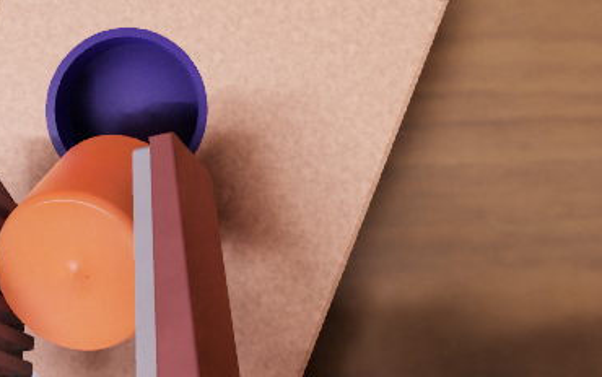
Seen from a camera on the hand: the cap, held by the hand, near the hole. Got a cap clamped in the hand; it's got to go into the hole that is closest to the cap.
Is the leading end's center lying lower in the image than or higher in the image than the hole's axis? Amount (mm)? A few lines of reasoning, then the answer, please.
Leading end at [119, 205], hole at [125, 108]
Gap along the axis ≈ 5.1 mm
Pushed straight in, it lands at [123, 202]
Its miss has a component of 94.1 px toward the bottom of the picture
Scale that way ≈ 5.34 px/mm
Offset = 94.1 / 5.34 = 17.6 mm
=> Lower, 17.6 mm
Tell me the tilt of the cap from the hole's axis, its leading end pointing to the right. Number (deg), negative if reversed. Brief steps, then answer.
Leading end at [119, 205]
20 mm back along its center line: [82, 259]
If it were straight, that would be at [100, 219]
The difference has a component of 18.9 px to the left
At about 6.23 px/mm, that's 18.9 / 6.23 = 3.0 mm
Its back end leans asin(3.0 / 20) = 9° that way, so its leading end points to the right
=> 9
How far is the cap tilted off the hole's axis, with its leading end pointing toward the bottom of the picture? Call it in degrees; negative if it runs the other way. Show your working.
Leading end at [119, 205]
20 mm back along its center line: [82, 259]
If it were straight, that would be at [100, 219]
The difference has a component of 41.3 px toward the bottom of the picture
At about 6.53 px/mm, that's 41.3 / 6.53 = 6.3 mm
Its back end leans asin(6.3 / 20) = 18° that way, so its leading end points toward the top of the picture
=> -18
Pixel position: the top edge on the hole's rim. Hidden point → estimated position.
[126, 36]
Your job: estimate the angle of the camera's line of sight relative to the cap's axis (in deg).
30°
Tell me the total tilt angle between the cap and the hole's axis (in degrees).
21°
